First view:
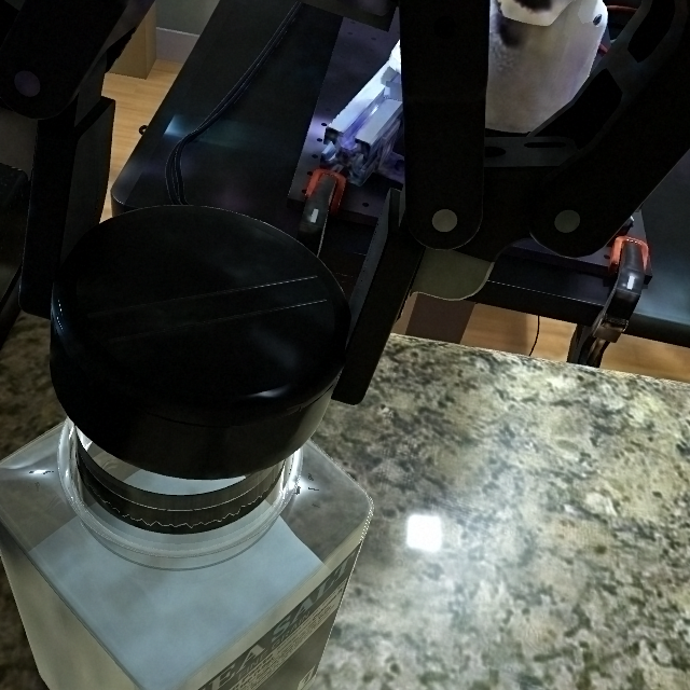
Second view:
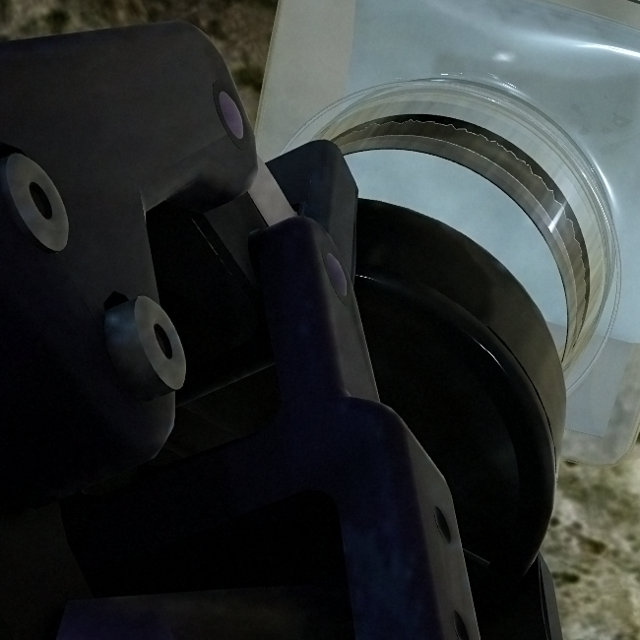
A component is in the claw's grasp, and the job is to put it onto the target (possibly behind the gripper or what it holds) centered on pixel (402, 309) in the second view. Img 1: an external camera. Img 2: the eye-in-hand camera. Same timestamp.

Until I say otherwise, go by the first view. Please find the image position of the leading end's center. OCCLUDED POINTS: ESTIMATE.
(195, 365)
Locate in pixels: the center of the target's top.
(184, 403)
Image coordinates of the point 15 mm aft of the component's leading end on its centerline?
(207, 313)
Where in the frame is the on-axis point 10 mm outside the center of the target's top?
(184, 374)
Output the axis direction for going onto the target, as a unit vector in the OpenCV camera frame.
[-0.16, 0.66, 0.73]
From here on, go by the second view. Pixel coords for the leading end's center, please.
(353, 389)
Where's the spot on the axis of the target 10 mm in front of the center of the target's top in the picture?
(382, 338)
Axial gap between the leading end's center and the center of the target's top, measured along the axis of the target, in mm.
17 mm
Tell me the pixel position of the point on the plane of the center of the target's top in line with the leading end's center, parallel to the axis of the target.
(389, 335)
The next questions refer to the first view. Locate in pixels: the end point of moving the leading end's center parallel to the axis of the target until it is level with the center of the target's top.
(193, 418)
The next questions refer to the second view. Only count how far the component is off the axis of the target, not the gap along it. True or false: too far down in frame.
True
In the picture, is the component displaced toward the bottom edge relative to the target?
Yes
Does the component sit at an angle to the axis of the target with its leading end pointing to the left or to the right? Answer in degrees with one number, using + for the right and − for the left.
-5
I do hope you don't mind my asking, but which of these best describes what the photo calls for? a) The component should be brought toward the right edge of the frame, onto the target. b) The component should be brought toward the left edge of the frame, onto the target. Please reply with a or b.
a
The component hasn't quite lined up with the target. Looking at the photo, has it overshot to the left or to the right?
It has overshot to the left.
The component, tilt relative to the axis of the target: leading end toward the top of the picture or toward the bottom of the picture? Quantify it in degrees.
Up, 5 degrees
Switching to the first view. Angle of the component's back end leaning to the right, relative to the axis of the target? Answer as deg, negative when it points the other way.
7
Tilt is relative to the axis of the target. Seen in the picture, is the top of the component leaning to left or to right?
right
